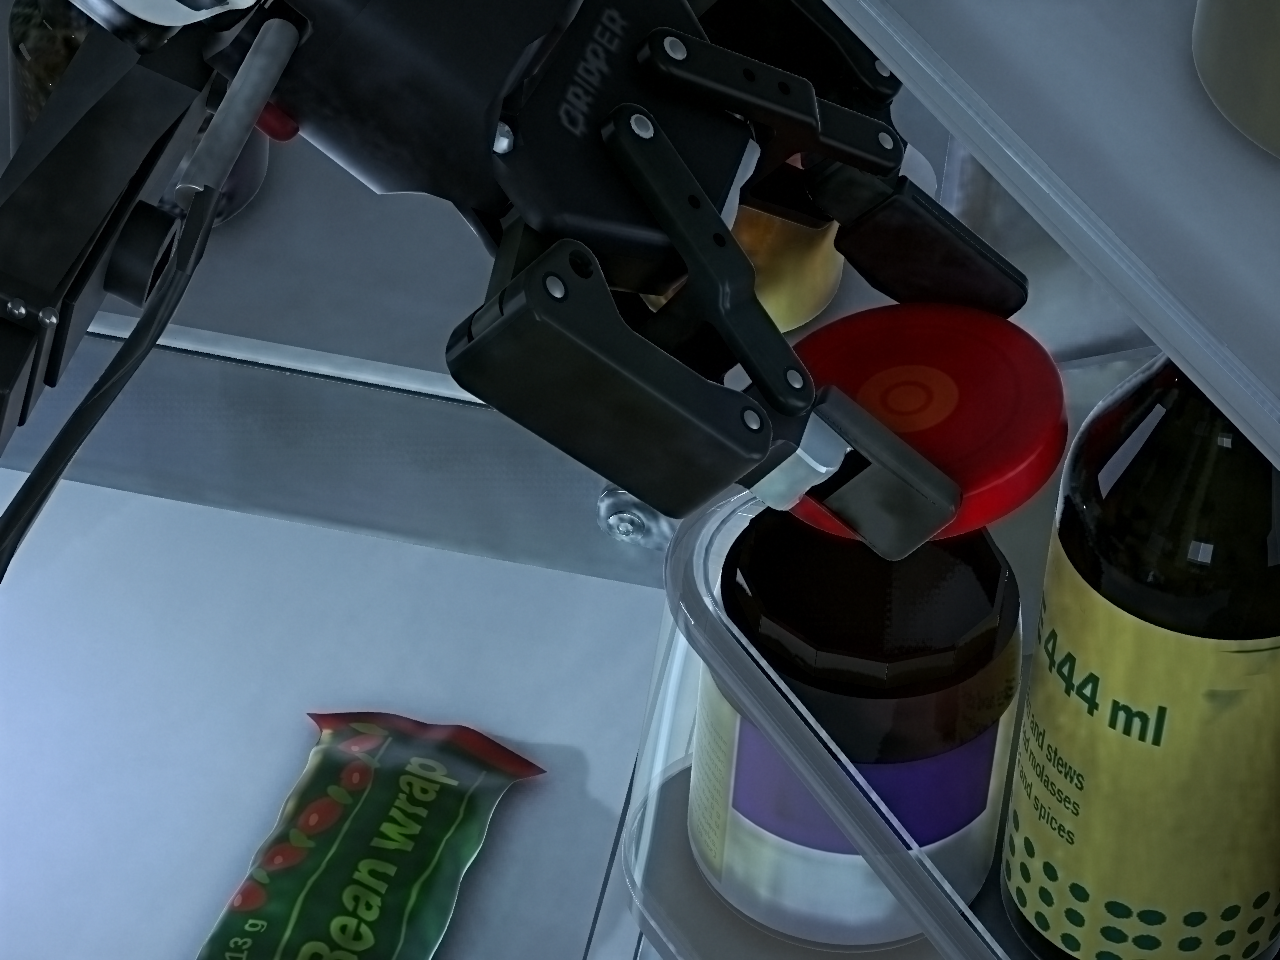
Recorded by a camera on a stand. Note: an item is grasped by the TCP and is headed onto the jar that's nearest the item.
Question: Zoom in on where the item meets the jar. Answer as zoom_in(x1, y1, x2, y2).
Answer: zoom_in(580, 200, 1190, 810)
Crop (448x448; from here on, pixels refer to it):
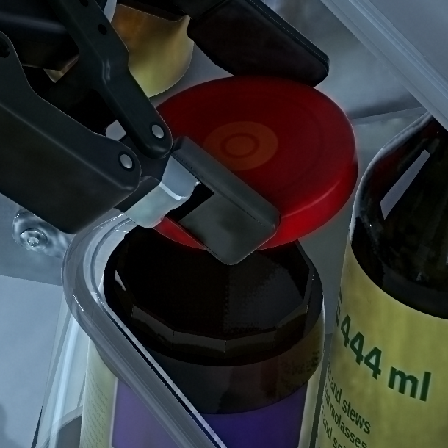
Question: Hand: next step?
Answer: Swing the item's back end 12.0° right, pivoting on its leading end. Move the item 3.9 mm left and 2.6 mm away from the camera. Then slide it straight on.
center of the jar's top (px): [215, 268]
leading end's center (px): [243, 175]
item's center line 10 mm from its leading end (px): [240, 148]
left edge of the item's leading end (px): [130, 175]
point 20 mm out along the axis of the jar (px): [223, 217]
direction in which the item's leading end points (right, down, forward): [0.13, 0.74, 0.66]
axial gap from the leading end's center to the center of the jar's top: 39.3 mm
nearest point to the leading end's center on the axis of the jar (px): [230, 167]
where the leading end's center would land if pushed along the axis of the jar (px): [227, 276]
